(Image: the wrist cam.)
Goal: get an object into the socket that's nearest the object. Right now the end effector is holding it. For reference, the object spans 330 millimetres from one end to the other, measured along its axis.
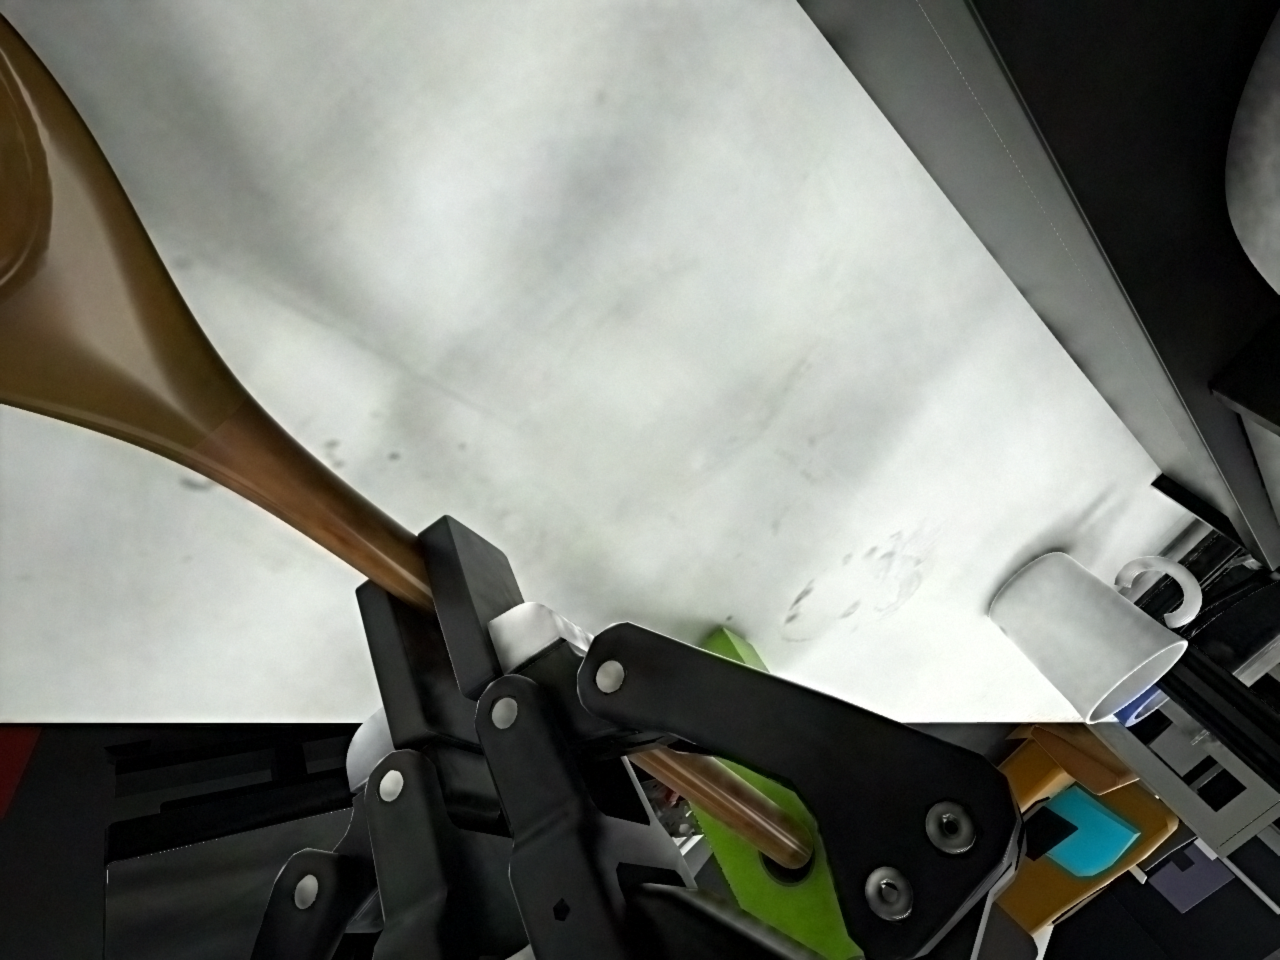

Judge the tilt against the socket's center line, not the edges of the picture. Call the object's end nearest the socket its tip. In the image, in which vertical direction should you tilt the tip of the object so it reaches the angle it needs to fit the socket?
Up
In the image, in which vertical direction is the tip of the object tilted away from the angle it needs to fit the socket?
Down
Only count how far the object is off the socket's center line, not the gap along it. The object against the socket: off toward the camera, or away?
toward the camera
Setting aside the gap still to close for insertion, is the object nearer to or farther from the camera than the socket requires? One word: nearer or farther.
nearer
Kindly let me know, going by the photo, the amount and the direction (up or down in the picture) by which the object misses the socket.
Up, 2 mm
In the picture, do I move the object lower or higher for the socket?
Move it lower in the picture.
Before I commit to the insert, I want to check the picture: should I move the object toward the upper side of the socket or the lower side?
Move it toward the lower side in the picture.
